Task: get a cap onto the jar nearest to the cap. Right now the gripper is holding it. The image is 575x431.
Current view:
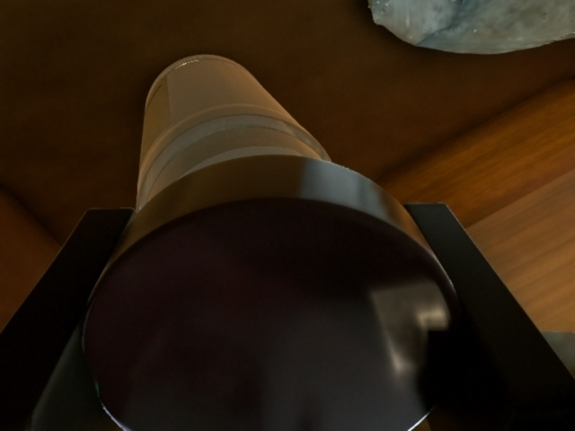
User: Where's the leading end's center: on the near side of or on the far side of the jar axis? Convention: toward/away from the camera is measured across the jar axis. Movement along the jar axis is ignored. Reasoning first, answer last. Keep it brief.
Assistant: Leading end at (273, 301), jar at (257, 248)
Gap along the axis ≈ 17.4 mm
Pushed straight on, it lands at (249, 237)
Its miss has a component of 13.6 px to the near side
Scale that way ≈ 4.64 px/mm
Offset = 13.6 / 4.64 = 2.9 mm
=> Near side
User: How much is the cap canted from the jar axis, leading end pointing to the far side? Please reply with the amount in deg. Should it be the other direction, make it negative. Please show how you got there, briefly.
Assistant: Leading end at (273, 301)
10 mm back along its center line: (275, 356)
If it were straight, that would be at (294, 355)
The difference has a component of 4.1 px to the near side
At about 5.59 px/mm, that's 4.1 / 5.59 = 0.7 mm
Its back end leans asin(0.7 / 10) = 4° that way, so its leading end points to the far side
=> 4
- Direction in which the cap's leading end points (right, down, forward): [-0.05, -0.48, 0.87]
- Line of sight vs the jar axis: 36 degrees
